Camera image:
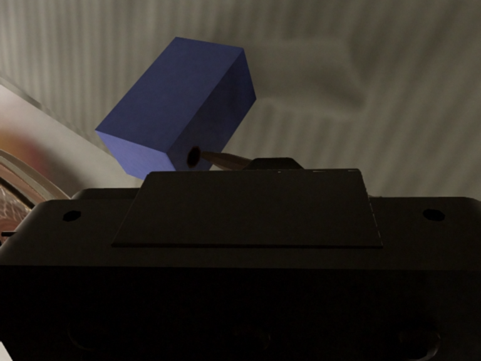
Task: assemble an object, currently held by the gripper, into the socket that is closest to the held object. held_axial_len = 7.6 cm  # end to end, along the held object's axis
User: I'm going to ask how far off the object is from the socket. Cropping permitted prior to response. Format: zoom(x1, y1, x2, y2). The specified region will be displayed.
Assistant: zoom(170, 100, 270, 200)
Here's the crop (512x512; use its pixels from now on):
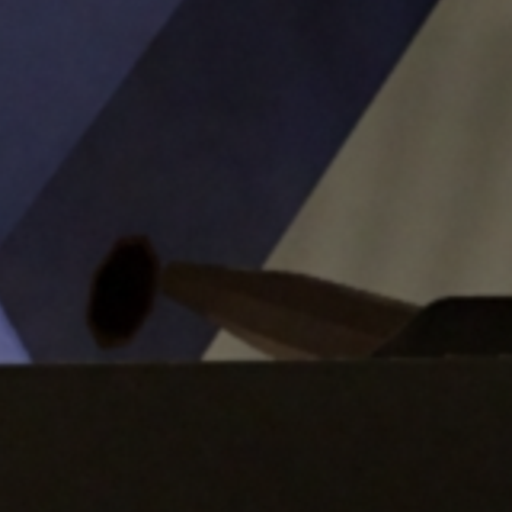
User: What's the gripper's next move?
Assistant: Swing the object's tail end 6 degrees away from the camera, pivoting on its leading end. Shift the object 2.3 mm down in the image and 2.1 mm away from the camera. Then slide it straight in.
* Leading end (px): (169, 277)
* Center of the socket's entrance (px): (123, 292)
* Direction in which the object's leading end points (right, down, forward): [-0.80, -0.27, 0.54]
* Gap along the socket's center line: 5.1 mm
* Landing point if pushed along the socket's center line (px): (118, 261)
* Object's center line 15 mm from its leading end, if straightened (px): (325, 326)
